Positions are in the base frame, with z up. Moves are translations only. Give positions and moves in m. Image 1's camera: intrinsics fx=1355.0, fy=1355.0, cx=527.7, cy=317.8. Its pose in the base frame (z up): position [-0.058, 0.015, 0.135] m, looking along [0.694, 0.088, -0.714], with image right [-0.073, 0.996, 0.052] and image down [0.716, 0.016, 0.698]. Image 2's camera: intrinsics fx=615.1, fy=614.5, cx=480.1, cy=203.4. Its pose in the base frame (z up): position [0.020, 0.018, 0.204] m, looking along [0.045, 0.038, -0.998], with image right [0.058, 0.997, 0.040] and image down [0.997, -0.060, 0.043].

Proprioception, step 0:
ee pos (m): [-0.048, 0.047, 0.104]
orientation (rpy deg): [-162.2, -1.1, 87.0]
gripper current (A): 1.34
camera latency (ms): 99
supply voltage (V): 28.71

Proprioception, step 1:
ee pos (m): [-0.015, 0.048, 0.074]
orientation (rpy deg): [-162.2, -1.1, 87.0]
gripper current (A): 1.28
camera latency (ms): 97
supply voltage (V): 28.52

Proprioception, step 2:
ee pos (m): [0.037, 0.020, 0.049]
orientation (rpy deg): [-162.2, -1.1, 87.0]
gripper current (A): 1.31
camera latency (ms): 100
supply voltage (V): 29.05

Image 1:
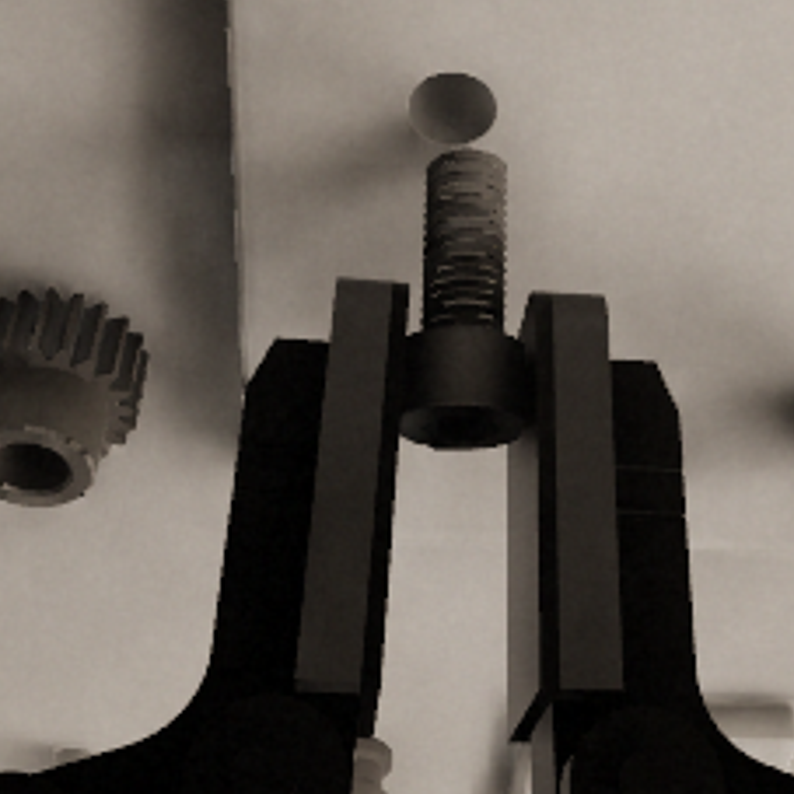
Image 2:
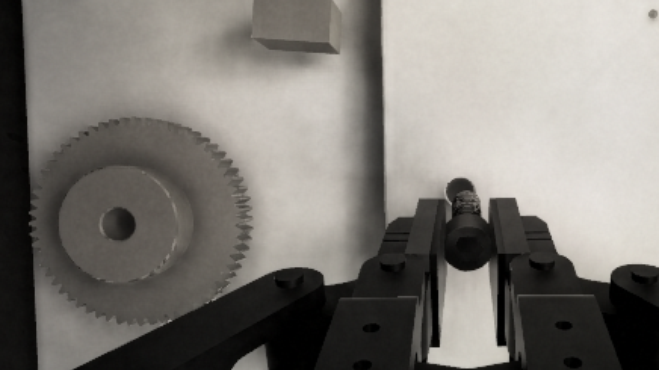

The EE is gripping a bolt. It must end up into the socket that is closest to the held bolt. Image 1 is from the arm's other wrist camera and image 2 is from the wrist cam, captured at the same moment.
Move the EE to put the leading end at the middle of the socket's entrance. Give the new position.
[0.034, 0.018, 0.043]
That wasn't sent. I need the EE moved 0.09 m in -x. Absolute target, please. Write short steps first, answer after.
Now at [0.037, 0.020, 0.049]
Move by [-0.090, 0.000, 0.000]
x: 0.037 - 0.090 = -0.053
y: 0.020 + 0.000 = 0.020
z: 0.049 + 0.000 = 0.049
Final answer: [-0.053, 0.020, 0.049]
